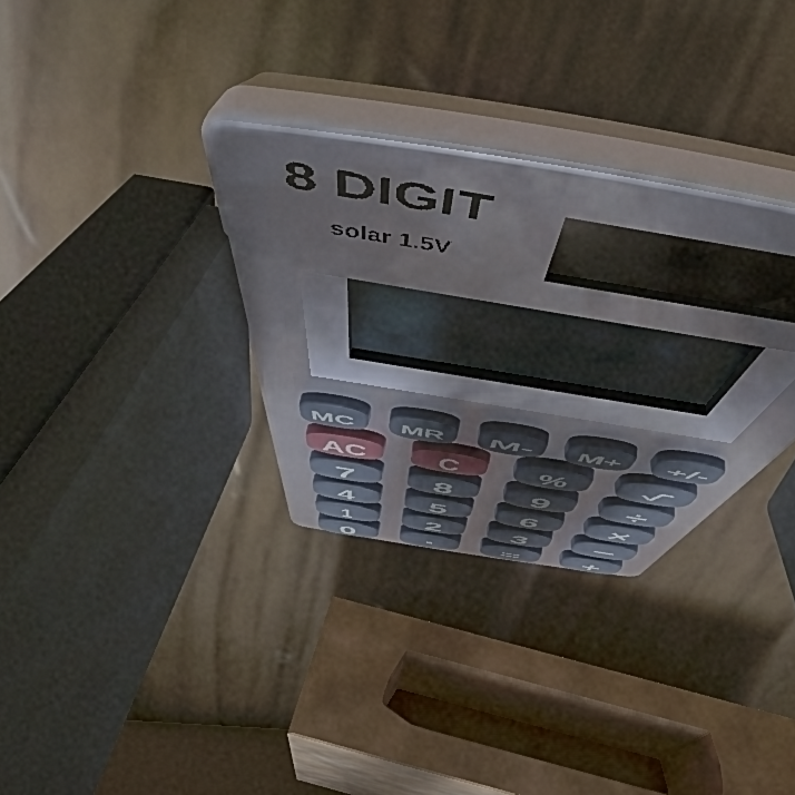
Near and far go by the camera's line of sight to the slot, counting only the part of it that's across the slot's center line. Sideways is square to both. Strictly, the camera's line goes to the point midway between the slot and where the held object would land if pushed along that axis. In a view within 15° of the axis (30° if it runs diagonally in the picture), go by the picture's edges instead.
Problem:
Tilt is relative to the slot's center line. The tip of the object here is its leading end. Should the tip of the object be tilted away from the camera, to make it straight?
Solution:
No
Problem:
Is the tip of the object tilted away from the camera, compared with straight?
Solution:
Yes
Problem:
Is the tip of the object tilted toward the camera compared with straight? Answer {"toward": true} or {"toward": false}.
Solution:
{"toward": false}
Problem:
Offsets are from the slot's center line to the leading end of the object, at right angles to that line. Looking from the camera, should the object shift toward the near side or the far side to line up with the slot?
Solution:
Near side
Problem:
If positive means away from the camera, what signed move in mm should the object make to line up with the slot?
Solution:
-8 mm
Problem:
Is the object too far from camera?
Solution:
Yes
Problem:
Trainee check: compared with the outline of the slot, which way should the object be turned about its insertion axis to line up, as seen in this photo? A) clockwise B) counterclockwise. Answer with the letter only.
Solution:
A
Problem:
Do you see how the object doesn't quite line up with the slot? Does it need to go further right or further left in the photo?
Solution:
It needs to go further right.
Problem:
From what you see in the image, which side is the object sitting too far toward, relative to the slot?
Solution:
The left
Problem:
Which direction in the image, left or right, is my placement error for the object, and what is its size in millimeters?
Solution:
Left, 26 mm
